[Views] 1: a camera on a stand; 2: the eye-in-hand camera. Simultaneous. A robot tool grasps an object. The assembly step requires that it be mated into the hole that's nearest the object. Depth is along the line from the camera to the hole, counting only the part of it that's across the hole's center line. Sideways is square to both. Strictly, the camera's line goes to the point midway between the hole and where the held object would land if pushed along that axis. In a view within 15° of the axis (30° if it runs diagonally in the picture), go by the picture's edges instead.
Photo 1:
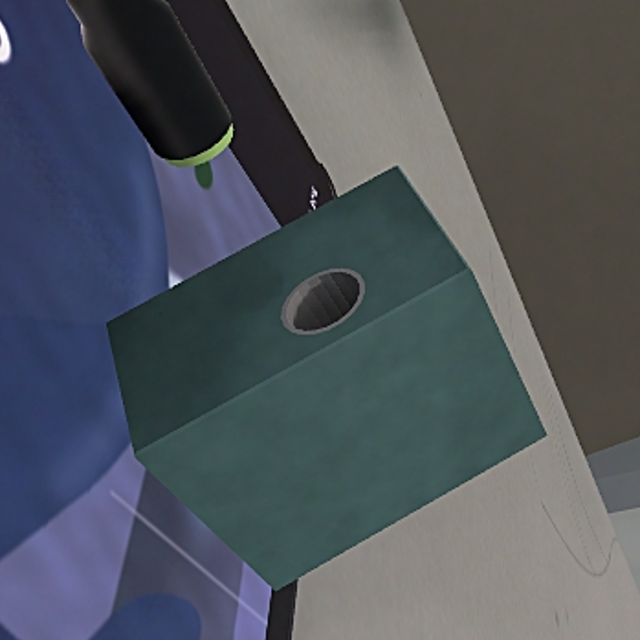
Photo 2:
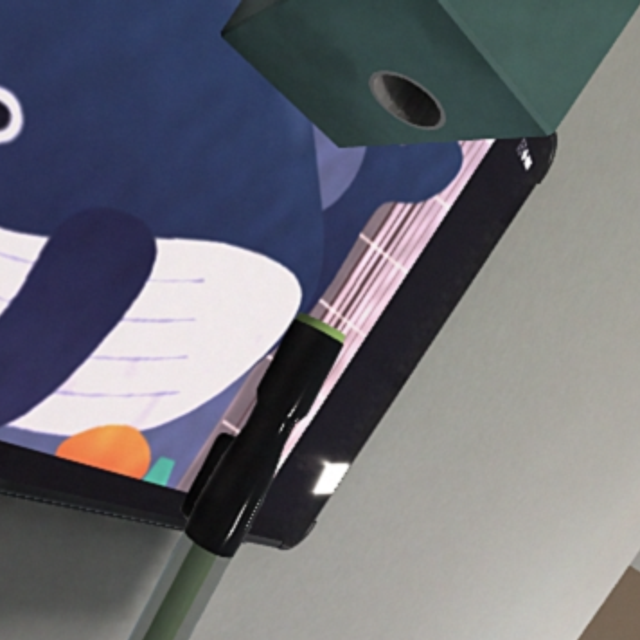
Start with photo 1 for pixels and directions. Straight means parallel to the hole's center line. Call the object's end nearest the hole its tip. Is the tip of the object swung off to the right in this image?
No.

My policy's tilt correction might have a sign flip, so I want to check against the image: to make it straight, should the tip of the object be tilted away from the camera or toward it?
The tip should be tilted toward the camera.

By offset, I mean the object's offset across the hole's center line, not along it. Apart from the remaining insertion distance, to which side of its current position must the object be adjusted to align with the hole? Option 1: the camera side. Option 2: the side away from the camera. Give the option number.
2

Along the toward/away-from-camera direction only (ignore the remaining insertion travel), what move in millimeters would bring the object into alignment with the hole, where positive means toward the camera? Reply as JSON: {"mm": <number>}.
{"mm": -10.3}
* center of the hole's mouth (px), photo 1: (322, 300)
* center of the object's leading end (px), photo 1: (198, 141)
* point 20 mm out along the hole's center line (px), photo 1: (254, 194)
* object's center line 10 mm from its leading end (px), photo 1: (150, 63)
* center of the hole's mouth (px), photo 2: (406, 101)
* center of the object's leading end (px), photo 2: (322, 324)
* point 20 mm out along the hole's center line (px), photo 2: (333, 211)
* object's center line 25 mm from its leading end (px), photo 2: (252, 459)
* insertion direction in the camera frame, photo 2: [0.55, -0.83, -0.03]
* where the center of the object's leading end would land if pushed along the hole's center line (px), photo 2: (441, 145)
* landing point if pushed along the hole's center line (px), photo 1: (334, 346)

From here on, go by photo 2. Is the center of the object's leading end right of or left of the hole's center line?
right

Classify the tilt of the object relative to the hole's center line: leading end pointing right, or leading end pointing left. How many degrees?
6.2° left

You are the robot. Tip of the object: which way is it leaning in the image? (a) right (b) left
b
